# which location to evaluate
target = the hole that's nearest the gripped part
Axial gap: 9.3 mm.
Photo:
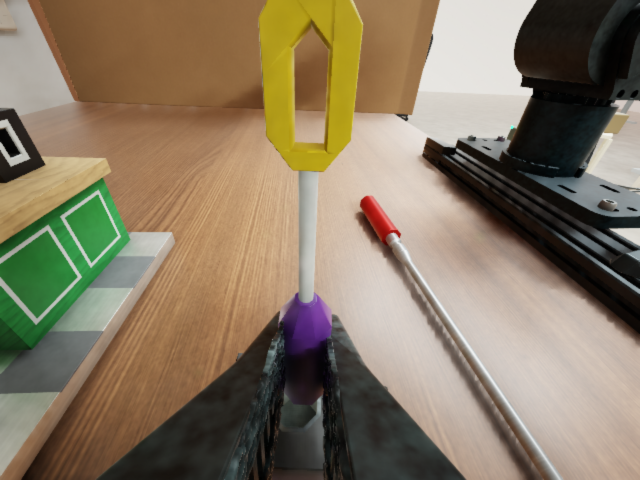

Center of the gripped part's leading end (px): (304, 385)
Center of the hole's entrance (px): (295, 402)
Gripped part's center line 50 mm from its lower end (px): (306, 286)
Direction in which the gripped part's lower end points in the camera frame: [-0.04, 0.83, 0.56]
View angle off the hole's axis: 23°
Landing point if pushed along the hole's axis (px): (303, 397)
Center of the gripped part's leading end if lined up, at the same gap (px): (295, 390)
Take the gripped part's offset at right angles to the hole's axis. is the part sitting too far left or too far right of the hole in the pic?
too far right
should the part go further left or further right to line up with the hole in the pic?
further left
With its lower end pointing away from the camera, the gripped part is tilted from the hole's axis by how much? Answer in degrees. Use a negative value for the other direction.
-1
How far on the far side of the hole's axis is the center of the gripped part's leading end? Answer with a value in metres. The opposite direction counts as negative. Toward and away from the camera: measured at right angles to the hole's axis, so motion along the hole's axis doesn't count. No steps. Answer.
+0.0018
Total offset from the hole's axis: 0.0036 m
